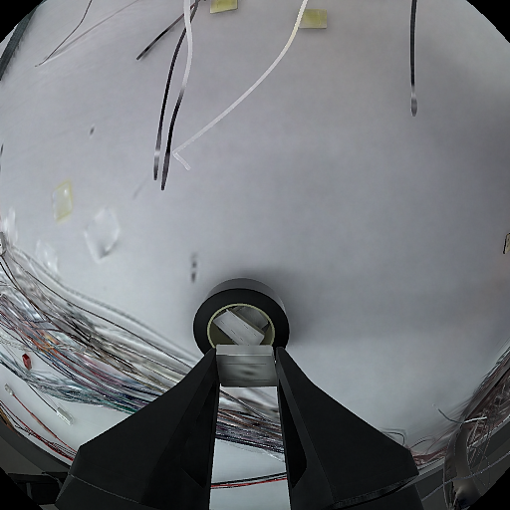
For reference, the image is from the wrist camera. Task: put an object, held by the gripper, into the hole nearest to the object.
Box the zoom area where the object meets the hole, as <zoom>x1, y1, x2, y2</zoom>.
<zoom>170, 260, 300, 390</zoom>
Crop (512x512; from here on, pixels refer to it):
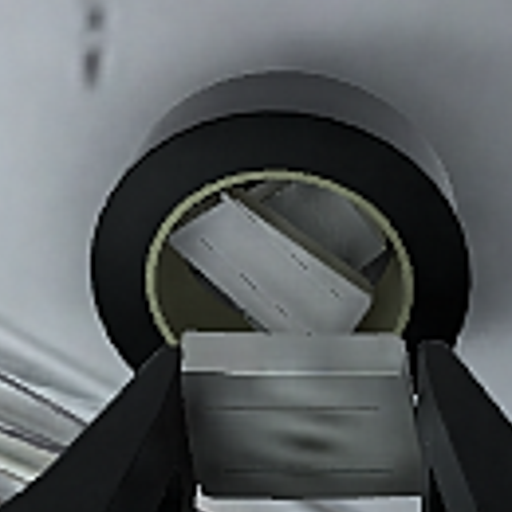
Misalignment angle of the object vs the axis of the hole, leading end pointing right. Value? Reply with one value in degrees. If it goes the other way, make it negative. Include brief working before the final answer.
Leading end at (306, 396)
10 mm back along its center line: (305, 449)
If it were straight, that would be at (304, 447)
The difference has a component of 1.3 px right
At about 8.97 px/mm, that's 1.3 / 8.97 = 0.1 mm
Its tail end leans asin(0.1 / 10) = 1° that way, so its leading end points left
Final answer: -1
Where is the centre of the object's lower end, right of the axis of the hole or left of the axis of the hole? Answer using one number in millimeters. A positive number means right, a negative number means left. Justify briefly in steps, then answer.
Leading end at (306, 396), hole at (278, 292)
Gap along the axis ≈ 26.4 mm
Pushed straight in, it lands at (312, 291)
Its miss has a component of 33.6 px right
Scale that way ≈ 6.81 px/mm
Offset = 33.6 / 6.81 = 4.9 mm
Final answer: 4.9
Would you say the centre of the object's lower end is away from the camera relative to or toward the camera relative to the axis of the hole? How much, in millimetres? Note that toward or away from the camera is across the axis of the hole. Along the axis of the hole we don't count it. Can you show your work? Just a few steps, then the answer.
Leading end at (306, 396), hole at (278, 292)
Gap along the axis ≈ 26.4 mm
Pushed straight in, it lands at (312, 291)
Its miss has a component of 3.4 px toward the camera
Scale that way ≈ 5.73 px/mm
Offset = 3.4 / 5.73 = 0.6 mm
Final answer: 0.6 mm toward
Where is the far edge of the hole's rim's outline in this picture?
(270, 391)
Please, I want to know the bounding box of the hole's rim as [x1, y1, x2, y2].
[156, 177, 404, 390]
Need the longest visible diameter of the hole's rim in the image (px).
250
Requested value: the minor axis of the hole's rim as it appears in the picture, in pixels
211
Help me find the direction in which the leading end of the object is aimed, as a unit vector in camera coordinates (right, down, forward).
[-0.01, -0.21, 0.98]
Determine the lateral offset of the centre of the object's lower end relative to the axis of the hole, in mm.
5.0
